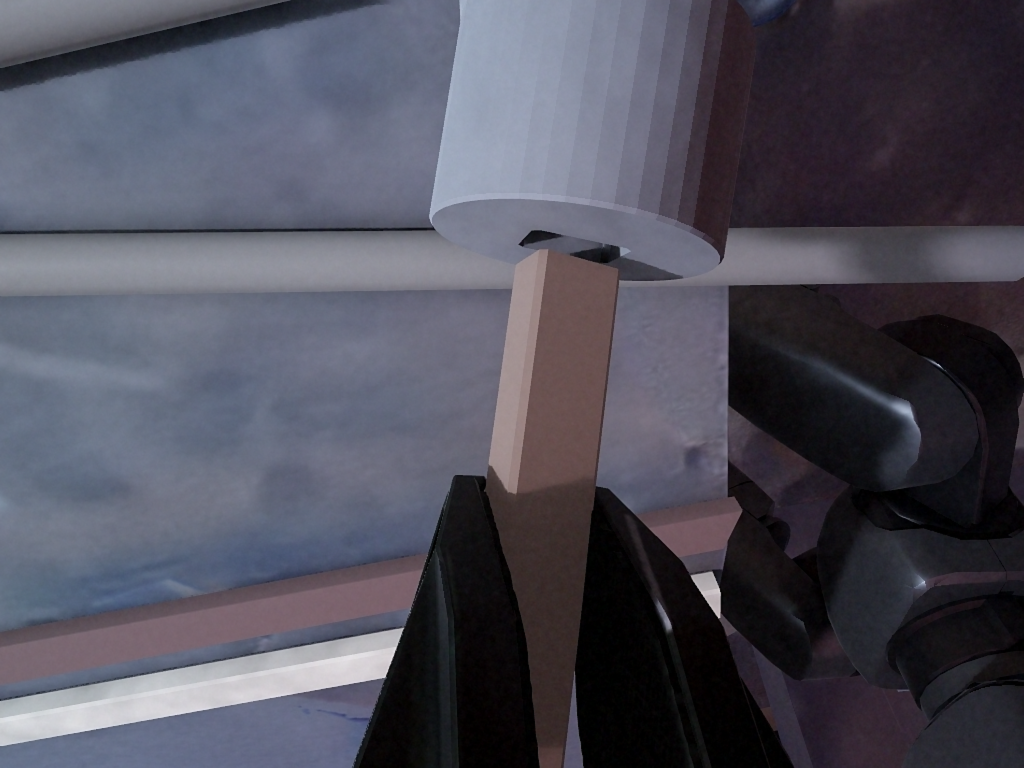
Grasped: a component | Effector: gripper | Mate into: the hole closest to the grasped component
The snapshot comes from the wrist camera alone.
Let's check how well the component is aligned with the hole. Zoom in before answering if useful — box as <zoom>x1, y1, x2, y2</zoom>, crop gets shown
<zoom>330, 110, 740, 520</zoom>
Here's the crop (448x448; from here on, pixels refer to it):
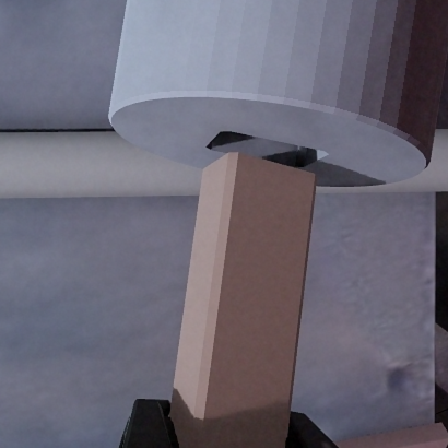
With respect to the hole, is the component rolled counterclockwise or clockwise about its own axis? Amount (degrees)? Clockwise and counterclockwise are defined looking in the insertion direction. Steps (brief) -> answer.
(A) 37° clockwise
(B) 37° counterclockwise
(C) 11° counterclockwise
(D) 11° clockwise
Across its leading end, its midline runs from (215, 161) to (300, 184)
Matched to the hole, that would run from (212, 163) to (304, 181)
So it's rolled about 11° clockwise
Answer: D
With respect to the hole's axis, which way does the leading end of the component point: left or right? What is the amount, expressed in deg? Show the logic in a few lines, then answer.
Leading end at (259, 172)
30 mm back along its center line: (233, 379)
If it were straight, that would be at (226, 377)
The difference has a component of 6.5 px right
At about 7.07 px/mm, that's 6.5 / 7.07 = 0.9 mm
Its back end leans asin(0.9 / 30) = 2° that way, so its leading end points left
Answer: 2° left
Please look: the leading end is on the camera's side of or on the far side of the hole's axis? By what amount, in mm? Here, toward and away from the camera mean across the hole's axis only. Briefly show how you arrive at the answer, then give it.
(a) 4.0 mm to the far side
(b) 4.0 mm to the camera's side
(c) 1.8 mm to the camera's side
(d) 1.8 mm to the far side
Leading end at (259, 172), hole at (264, 150)
Gap along the axis ≈ 2.9 mm
Pushed straight in, it lands at (262, 153)
Its miss has a component of 3.0 px away from the camera
Scale that way ≈ 1.67 px/mm
Offset = 3.0 / 1.67 = 1.8 mm
Answer: d
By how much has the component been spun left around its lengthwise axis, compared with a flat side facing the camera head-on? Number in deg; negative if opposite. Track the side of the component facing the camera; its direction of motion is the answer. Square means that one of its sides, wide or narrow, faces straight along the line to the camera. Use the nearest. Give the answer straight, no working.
-25
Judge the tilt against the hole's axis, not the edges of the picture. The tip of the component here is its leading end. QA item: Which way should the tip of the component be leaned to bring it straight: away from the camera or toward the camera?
The tip should be leaned 7° toward the camera.
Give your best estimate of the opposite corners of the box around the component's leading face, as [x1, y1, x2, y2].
[200, 150, 321, 192]
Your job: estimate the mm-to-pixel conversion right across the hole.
7.1
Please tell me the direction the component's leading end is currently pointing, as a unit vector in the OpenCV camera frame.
[0.13, -0.98, 0.13]
